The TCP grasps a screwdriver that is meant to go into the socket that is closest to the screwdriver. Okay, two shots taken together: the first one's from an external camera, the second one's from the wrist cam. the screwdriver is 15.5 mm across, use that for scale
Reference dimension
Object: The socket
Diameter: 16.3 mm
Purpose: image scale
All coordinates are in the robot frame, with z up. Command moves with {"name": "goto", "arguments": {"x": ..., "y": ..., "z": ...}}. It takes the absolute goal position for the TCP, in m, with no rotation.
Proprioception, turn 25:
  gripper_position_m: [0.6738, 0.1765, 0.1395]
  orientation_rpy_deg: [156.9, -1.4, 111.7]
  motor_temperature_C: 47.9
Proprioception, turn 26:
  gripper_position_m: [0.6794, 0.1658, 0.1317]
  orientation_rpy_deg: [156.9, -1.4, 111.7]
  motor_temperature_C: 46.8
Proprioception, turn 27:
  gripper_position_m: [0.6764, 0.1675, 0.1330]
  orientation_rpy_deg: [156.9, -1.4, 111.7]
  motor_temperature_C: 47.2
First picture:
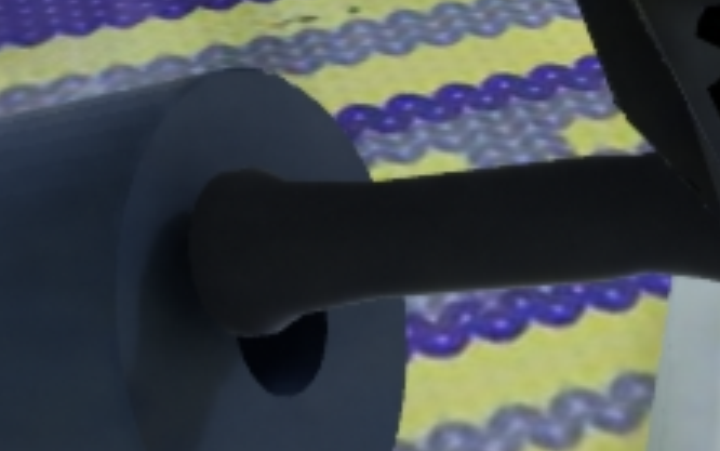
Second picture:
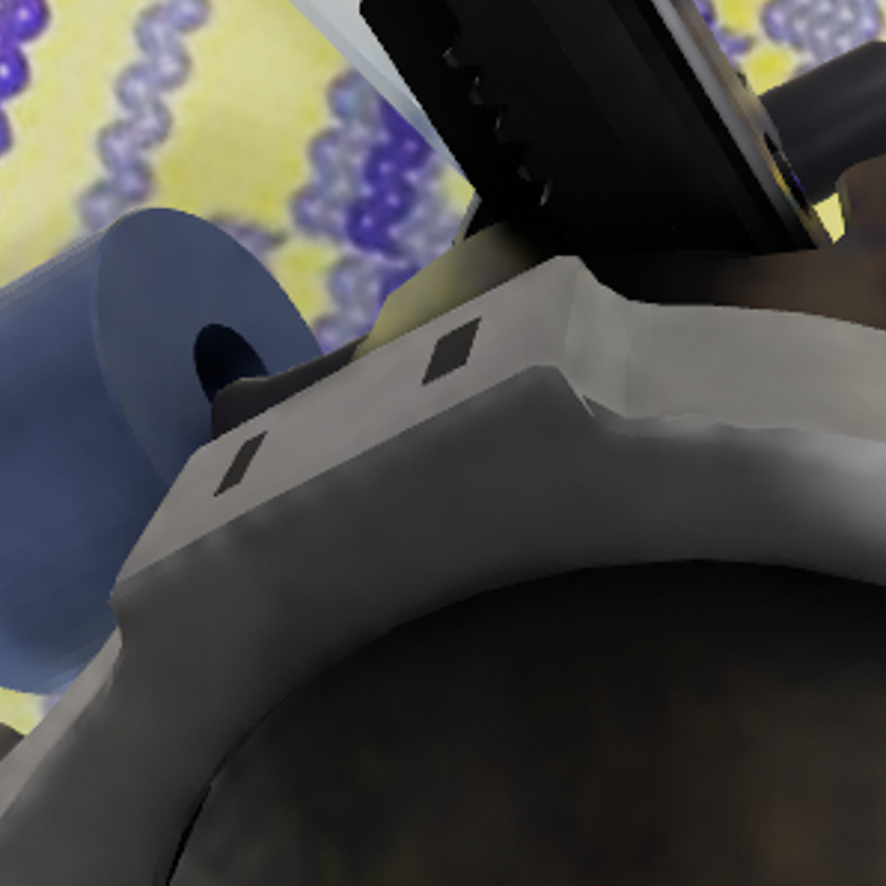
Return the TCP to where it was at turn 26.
{"name": "goto", "arguments": {"x": 0.6794, "y": 0.1658, "z": 0.1317}}
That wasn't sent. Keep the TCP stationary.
{"name": "goto", "arguments": {"x": 0.6764, "y": 0.1675, "z": 0.1330}}
